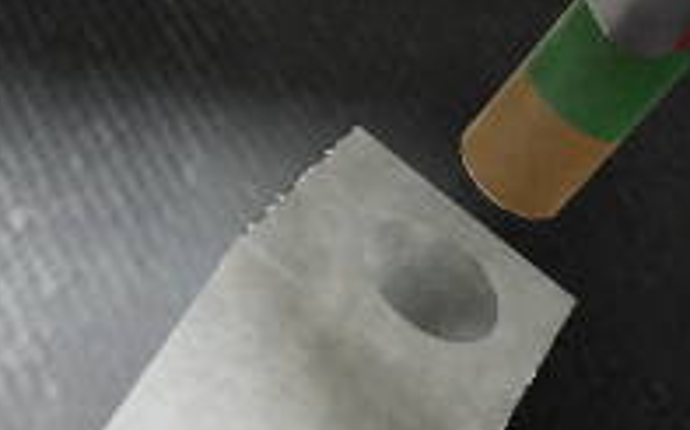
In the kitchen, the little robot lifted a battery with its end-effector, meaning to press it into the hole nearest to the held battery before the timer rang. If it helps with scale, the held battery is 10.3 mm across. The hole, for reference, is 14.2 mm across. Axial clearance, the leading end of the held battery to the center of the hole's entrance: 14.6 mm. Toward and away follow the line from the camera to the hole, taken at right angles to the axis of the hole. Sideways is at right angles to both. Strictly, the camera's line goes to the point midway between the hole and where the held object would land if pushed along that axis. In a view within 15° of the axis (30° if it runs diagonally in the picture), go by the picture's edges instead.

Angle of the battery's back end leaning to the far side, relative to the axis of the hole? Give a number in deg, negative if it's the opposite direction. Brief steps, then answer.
If it were straight, the battery would be seen about 58° from end-on
It's seen about 60° from end-on
Its back end leans 60 - 58 = 2° to the far side, so its leading end points to the near side
Answer: +2

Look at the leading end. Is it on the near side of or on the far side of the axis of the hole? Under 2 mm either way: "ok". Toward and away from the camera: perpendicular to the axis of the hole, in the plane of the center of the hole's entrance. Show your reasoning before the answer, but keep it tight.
Leading end at (499, 184), hole at (432, 280)
Gap along the axis ≈ 14.6 mm
Pushed straight in, it lands at (413, 293)
Its miss has a component of 22.1 px to the near side
Scale that way ≈ 6.67 px/mm
Offset = 22.1 / 6.67 = 3.3 mm
Answer: Near side
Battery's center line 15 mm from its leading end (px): (605, 63)
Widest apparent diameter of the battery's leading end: 117 px
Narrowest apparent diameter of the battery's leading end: 58 px
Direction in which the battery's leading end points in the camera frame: [-0.56, 0.71, 0.43]
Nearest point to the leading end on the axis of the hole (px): (517, 173)
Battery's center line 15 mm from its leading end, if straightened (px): (597, 60)
